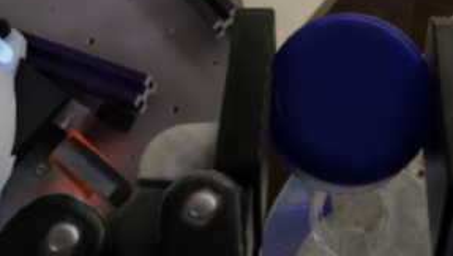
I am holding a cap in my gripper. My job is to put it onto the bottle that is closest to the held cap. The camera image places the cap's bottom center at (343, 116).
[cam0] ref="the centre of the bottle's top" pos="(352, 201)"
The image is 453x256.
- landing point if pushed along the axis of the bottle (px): (357, 241)

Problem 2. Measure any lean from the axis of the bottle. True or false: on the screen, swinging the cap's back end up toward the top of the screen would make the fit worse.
False

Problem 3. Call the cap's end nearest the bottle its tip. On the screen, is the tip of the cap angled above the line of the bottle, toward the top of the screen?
Yes
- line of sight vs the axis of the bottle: 14 deg
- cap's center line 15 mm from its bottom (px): (348, 100)
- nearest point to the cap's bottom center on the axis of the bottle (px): (336, 59)
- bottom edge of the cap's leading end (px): (345, 196)

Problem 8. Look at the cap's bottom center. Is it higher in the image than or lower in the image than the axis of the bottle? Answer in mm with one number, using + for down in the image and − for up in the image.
12.1

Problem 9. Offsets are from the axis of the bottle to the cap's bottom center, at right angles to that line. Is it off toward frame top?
No

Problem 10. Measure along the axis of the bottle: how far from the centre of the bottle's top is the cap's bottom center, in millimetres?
Can't tell exactly from nearly end-on: probably 89 to 117 mm. A look from the side would settle it.

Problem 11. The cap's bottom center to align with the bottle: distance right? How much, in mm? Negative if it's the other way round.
-1.1
